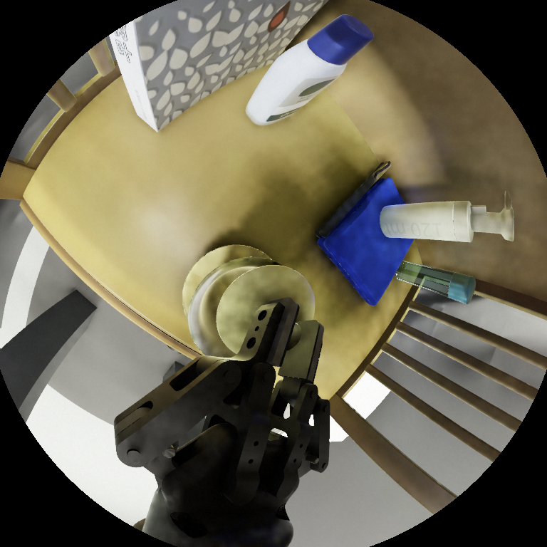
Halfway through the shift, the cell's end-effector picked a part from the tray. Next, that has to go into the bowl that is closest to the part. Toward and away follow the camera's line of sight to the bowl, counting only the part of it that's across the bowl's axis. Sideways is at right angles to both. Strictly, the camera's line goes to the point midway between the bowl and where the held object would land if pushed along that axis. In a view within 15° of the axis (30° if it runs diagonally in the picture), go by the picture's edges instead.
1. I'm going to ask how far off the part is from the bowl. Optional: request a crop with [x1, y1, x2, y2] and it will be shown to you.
[140, 170, 390, 420]
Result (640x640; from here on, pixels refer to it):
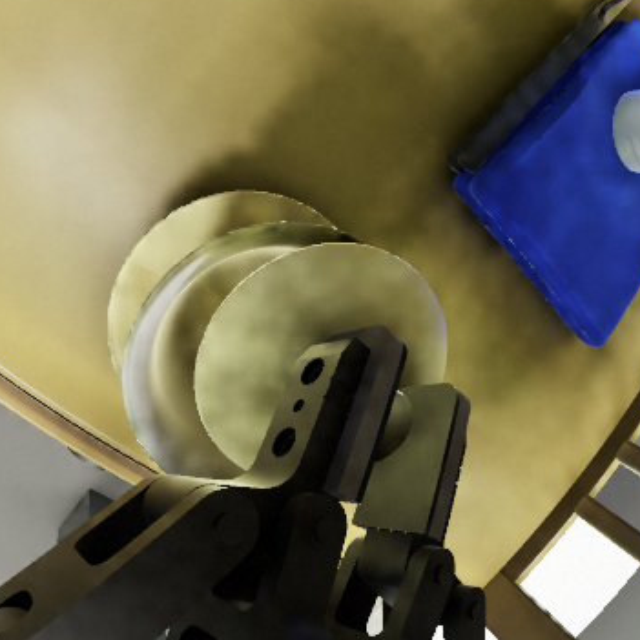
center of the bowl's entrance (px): (280, 379)
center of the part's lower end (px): (329, 374)
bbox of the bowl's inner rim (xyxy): [130, 235, 409, 495]
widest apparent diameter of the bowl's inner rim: 287 px
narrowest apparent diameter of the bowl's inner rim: 251 px
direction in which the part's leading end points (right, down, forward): [-0.36, -0.25, 0.90]
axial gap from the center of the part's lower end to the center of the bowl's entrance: 6.6 mm
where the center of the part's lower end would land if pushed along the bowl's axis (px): (321, 365)
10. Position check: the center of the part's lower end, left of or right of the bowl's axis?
right
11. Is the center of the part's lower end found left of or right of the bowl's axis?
right
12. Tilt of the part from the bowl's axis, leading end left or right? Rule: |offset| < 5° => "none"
none
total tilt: 2°
